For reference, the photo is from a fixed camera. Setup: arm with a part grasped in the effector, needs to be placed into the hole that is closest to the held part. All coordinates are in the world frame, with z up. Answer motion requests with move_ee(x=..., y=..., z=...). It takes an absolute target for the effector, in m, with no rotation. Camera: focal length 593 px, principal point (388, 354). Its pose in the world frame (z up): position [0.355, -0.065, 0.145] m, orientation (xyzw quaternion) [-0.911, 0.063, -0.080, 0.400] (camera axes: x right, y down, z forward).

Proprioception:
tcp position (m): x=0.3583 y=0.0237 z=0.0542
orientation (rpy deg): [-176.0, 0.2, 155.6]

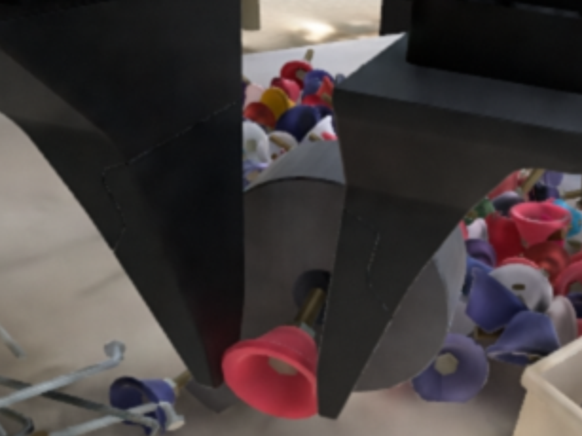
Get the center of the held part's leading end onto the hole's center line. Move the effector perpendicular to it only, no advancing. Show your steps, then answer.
Now at x=0.3583 y=0.0237 z=0.0542
Move by x=0.0001 y=0.0000 z=-0.0048
x: 0.3583 + 0.0001 = 0.3584
y: 0.0237 + 0.0000 = 0.0237
z: 0.0542 - 0.0048 = 0.0494
So: move_ee(x=0.3584, y=0.0237, z=0.0494)
